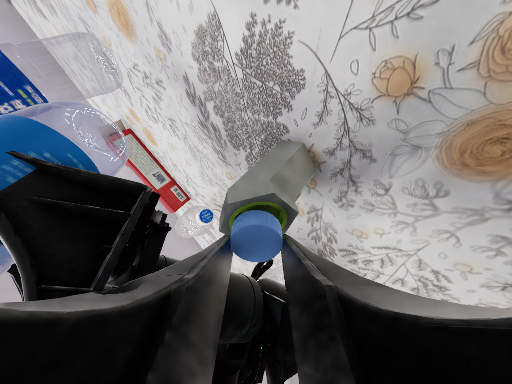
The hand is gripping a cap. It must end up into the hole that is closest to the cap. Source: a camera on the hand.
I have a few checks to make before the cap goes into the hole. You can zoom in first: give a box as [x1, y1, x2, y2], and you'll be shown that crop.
[220, 170, 330, 280]
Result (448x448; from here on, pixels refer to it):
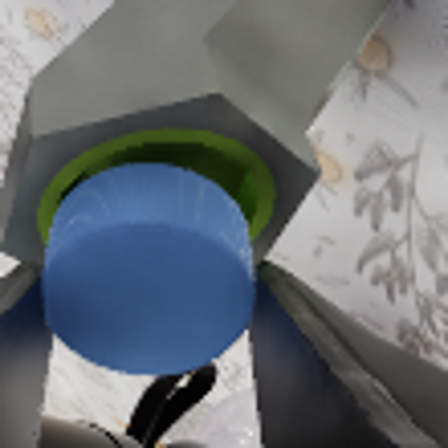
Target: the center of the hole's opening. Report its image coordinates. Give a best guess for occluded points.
(158, 214)
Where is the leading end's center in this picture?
(149, 243)
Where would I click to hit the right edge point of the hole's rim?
(258, 197)
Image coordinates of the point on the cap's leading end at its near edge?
(138, 162)
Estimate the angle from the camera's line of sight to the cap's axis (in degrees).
41°
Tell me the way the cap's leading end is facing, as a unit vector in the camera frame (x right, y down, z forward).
[0.03, -0.49, 0.87]
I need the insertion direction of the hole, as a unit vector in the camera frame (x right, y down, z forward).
[-0.12, -0.66, 0.74]
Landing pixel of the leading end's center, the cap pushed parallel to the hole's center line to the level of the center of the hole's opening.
(144, 213)
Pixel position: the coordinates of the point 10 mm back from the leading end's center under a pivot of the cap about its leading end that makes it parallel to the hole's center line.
(157, 296)
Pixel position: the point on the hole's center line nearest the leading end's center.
(163, 244)
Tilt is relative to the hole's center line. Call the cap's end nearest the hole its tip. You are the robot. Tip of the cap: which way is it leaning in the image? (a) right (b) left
a
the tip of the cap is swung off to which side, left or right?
right
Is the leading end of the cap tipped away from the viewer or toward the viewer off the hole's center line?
Away
